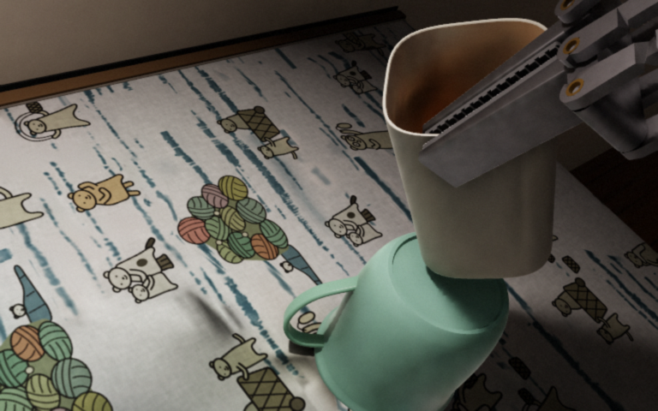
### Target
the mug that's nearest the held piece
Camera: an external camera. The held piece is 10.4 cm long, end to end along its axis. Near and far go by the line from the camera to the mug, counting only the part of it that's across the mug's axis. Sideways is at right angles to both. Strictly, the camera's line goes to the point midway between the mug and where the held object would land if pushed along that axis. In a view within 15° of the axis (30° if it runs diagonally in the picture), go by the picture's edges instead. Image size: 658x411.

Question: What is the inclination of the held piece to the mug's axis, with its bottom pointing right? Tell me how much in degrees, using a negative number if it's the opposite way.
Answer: 24
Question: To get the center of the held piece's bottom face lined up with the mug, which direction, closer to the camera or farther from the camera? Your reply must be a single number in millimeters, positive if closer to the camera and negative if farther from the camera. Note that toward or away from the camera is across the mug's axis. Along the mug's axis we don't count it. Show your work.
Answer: Bottom at [484, 227], mug at [449, 279]
Gap along the axis ≈ 22.1 mm
Pushed straight on, it lands at [465, 252]
Its miss has a component of 31.4 px farther from the camera
Scale that way ≈ 1.29 px/mm
Offset = 31.4 / 1.29 = 24.3 mm
So: 24.3
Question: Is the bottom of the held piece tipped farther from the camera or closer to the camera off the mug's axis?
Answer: Farther
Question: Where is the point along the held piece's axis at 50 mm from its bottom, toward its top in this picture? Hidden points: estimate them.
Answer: [478, 162]
